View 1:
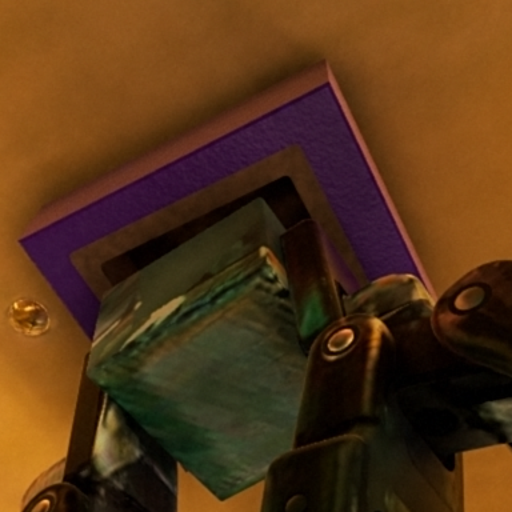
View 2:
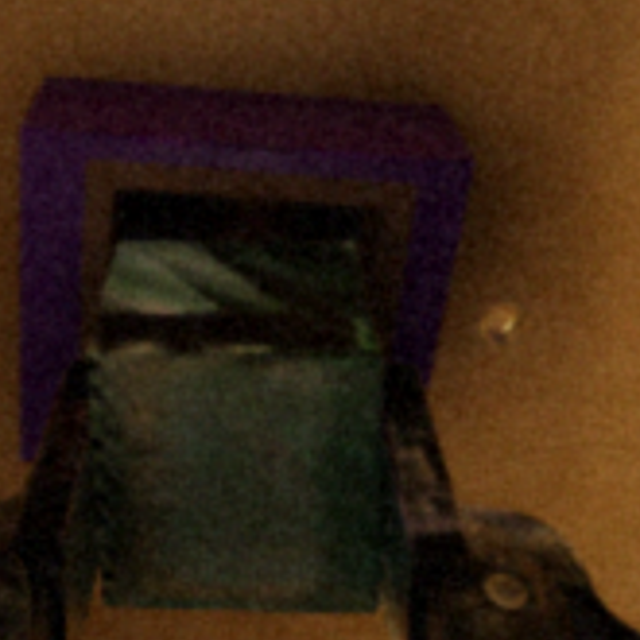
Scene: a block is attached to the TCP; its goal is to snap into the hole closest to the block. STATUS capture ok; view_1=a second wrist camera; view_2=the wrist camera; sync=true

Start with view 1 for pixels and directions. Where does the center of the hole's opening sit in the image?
(245, 311)

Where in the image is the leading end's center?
(237, 314)

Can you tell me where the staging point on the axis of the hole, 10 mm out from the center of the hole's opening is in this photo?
(243, 335)

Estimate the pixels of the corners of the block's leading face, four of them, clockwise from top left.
(101, 291), (259, 192), (363, 335), (218, 416)

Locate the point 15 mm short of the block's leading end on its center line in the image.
(239, 357)

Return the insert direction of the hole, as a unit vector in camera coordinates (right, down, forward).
[0.00, -0.51, 0.86]

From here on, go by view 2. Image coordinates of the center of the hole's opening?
(239, 319)

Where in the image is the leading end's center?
(239, 353)

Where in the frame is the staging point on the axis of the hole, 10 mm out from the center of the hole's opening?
(240, 361)

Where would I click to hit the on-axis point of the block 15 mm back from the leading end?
(239, 414)

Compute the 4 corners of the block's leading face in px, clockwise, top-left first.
(118, 239), (359, 239), (355, 461), (128, 458)

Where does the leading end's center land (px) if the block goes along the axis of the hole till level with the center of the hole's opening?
(239, 331)

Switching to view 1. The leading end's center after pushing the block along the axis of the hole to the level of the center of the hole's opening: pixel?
(238, 302)

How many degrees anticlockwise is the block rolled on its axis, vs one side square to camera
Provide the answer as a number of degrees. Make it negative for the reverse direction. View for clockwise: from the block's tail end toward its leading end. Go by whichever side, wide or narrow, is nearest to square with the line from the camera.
32

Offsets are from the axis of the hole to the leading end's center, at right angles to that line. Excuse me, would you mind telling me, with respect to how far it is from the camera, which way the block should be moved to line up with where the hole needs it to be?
Farther from the camera

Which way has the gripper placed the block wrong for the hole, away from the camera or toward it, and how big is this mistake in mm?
Toward the camera, 2 mm.

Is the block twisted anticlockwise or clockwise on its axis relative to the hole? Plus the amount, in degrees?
Anticlockwise, 6 degrees

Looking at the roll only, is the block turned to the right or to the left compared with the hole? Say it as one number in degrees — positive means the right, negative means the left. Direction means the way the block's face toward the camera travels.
-6

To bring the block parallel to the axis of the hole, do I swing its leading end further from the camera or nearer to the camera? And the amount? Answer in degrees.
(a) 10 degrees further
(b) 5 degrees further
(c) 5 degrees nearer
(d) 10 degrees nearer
b

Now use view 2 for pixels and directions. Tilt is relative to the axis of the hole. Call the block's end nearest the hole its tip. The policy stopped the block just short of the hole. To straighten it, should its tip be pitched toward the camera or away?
Its tip should be pitched toward the camera.

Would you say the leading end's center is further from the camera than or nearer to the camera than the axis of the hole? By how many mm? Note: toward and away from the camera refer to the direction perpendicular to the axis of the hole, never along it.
Further, 3 mm
